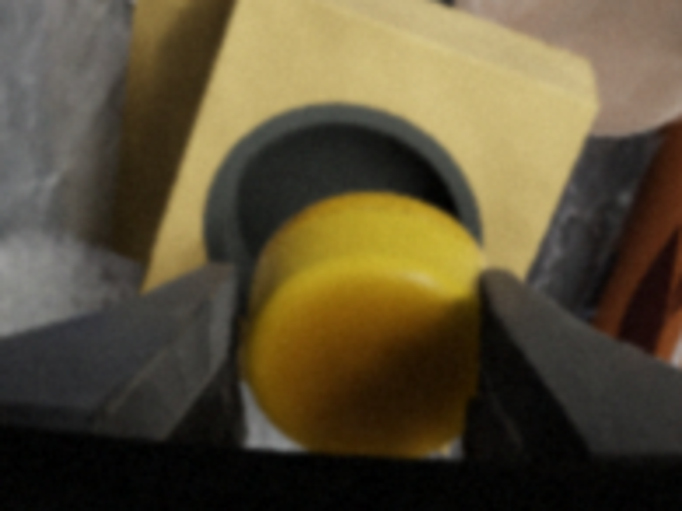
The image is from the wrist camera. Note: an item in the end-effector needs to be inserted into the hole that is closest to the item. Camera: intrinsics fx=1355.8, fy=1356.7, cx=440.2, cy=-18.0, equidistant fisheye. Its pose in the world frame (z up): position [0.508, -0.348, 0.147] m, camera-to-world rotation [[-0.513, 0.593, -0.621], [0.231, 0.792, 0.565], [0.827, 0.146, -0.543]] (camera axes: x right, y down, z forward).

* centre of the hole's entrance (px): x=341, y=237
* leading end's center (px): x=372, y=298
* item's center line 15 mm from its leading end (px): x=370, y=365
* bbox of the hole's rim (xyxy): [222, 122, 461, 344]
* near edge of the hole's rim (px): x=370, y=127
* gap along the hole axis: 17.5 mm
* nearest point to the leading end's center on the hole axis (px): x=324, y=290
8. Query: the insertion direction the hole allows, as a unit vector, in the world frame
[-0.75, 0.41, -0.52]
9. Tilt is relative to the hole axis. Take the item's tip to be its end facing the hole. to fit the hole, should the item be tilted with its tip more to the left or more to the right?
right
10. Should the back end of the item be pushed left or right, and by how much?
Left, 5.9°
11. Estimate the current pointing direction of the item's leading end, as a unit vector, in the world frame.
[-0.76, 0.28, -0.58]
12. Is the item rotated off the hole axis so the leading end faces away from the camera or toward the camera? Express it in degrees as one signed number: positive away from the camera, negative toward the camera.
-5.6
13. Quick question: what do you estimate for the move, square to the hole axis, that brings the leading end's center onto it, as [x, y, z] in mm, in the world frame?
[2.5, -2.1, -5.2]
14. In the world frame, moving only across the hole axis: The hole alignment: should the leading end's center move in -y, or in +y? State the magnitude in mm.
-y, 2.1 mm
